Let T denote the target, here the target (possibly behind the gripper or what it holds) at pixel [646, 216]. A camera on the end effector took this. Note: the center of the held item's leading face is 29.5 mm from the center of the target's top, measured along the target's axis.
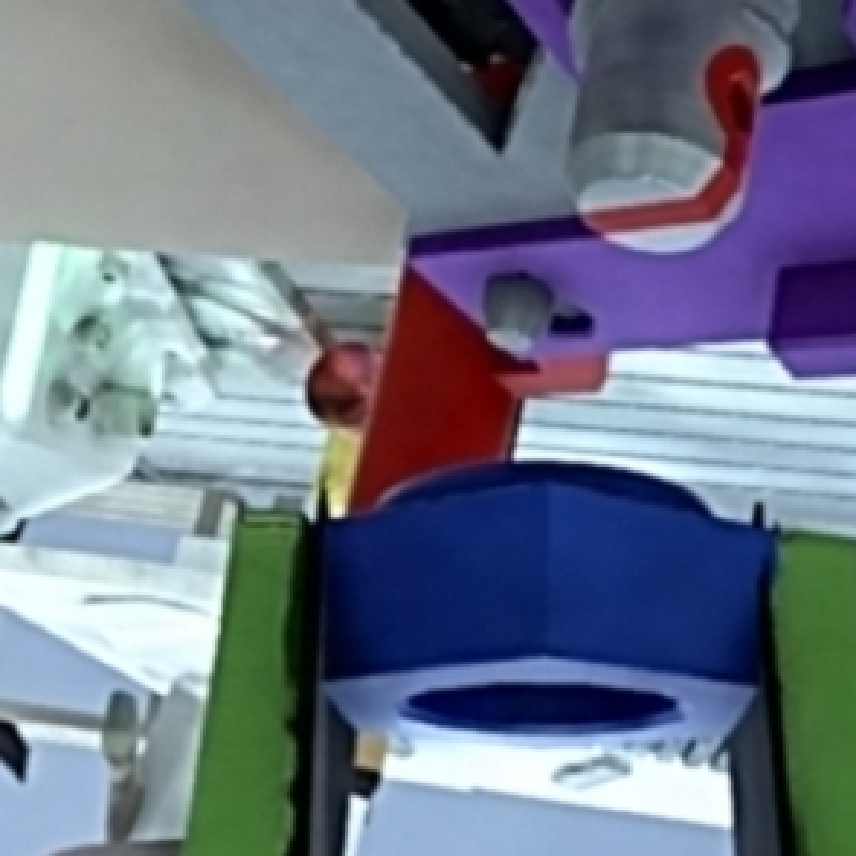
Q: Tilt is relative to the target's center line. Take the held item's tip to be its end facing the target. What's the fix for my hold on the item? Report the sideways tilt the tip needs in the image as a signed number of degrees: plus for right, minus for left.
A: 10°

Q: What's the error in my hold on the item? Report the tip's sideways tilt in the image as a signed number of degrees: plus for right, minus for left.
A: -10°

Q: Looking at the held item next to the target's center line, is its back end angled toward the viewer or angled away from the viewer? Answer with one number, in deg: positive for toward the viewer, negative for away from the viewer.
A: 0

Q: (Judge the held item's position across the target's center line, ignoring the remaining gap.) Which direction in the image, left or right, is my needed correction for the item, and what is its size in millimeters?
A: Right, 3 mm

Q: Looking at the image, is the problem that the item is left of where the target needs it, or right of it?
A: It's left of it.

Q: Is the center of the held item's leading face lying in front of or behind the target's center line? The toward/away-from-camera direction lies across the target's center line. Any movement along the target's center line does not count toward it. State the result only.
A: In front
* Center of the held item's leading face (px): [545, 514]
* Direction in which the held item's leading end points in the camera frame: [0.00, -0.97, 0.25]
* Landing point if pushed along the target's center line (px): [609, 191]
